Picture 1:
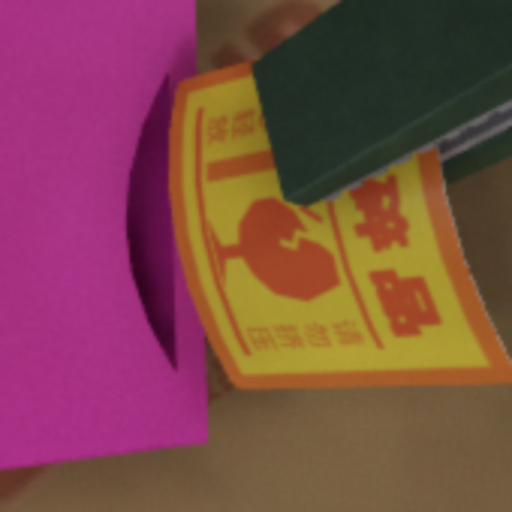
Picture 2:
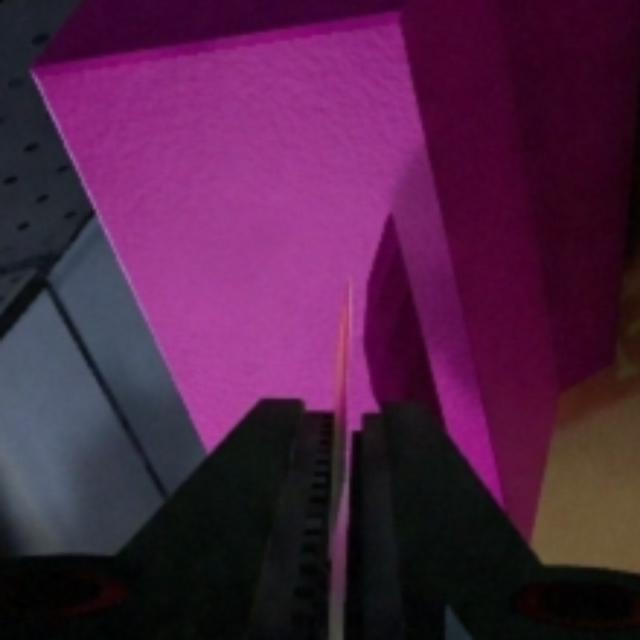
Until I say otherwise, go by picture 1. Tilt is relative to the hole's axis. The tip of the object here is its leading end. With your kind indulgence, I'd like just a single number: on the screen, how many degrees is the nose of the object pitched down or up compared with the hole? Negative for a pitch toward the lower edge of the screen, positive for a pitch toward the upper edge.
-17°
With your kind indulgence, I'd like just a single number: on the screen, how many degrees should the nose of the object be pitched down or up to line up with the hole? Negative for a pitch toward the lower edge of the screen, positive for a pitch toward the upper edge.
+17°
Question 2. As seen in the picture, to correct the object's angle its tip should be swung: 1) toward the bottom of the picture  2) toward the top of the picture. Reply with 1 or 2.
2
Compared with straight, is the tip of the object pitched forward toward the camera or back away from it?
The tip is pitched forward toward the camera.
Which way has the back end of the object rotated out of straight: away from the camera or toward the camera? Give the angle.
Away from the camera, 12°
